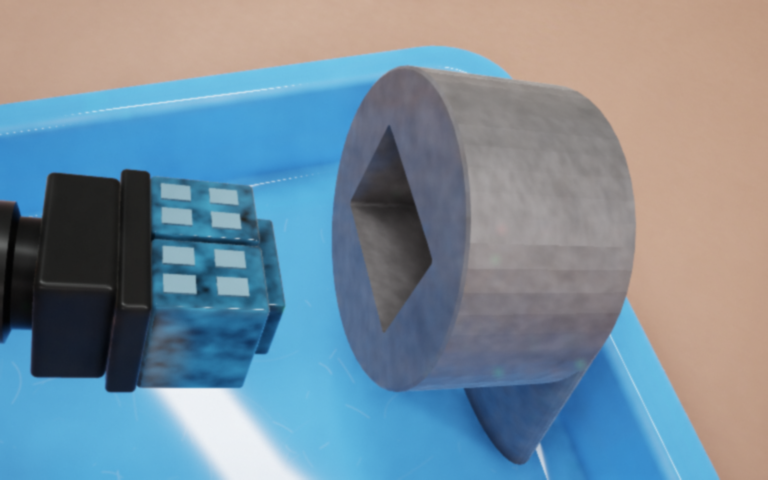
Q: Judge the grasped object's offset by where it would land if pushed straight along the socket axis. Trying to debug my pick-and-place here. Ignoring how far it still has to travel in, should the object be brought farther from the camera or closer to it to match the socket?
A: Farther

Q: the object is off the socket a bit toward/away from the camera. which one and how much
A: toward, 8 mm

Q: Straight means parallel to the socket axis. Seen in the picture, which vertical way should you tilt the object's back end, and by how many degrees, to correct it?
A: Down, 3.0°

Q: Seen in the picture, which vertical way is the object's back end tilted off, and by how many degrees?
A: Up, 3.0°

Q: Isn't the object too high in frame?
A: No

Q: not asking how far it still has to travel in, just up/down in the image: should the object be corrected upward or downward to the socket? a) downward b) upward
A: b

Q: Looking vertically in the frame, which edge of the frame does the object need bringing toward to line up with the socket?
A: The top edge

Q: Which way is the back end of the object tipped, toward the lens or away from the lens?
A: Away from the lens

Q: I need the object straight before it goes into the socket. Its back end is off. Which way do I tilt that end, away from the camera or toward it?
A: Toward the camera.

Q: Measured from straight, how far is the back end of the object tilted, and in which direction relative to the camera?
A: 2.1°, away from the camera
